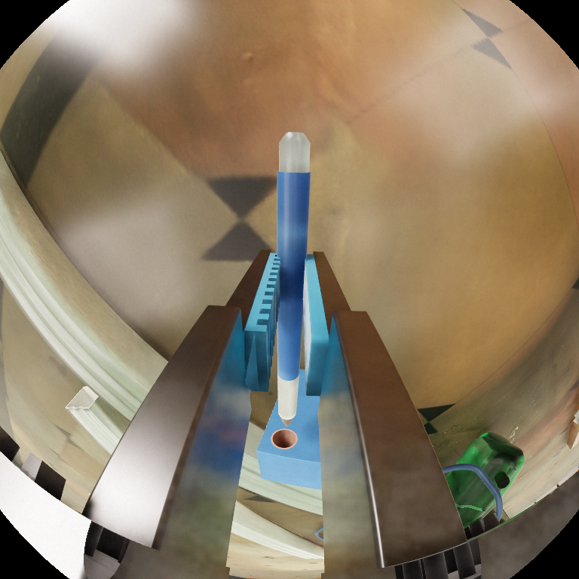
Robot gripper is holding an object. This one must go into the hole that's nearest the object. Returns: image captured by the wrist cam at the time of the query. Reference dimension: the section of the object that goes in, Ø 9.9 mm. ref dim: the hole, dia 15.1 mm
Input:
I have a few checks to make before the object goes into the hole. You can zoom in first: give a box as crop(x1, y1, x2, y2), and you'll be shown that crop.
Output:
crop(240, 360, 340, 460)
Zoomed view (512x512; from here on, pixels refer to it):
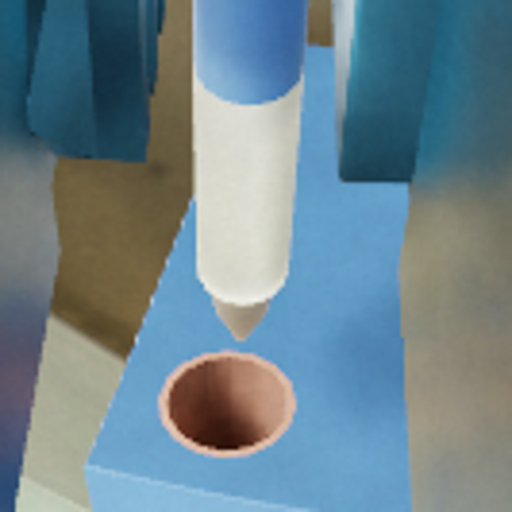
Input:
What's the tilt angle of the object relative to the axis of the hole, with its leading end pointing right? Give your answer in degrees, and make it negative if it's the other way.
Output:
-1
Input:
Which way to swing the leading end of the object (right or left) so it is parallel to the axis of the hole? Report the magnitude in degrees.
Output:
right, 1 degree
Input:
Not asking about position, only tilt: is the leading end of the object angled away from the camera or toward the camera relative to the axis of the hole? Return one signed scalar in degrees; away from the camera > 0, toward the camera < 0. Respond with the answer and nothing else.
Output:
9
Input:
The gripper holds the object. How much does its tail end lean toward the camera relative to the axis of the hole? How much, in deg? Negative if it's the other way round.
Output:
9
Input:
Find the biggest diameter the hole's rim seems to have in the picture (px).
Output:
121 px
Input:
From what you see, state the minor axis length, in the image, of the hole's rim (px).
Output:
93 px
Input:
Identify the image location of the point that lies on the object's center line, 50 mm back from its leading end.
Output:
[247, 77]
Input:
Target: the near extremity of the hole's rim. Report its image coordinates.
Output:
[228, 451]
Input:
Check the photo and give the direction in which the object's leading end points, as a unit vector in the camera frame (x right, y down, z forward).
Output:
[-0.02, 0.87, 0.50]
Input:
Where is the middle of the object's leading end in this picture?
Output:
[240, 338]
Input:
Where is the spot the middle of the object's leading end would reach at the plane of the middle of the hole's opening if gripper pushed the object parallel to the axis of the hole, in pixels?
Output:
[242, 402]
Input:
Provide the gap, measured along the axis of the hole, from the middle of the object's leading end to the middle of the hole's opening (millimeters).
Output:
13.8 mm
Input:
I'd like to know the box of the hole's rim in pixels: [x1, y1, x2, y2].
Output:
[166, 356, 287, 451]
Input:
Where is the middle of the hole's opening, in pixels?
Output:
[227, 402]
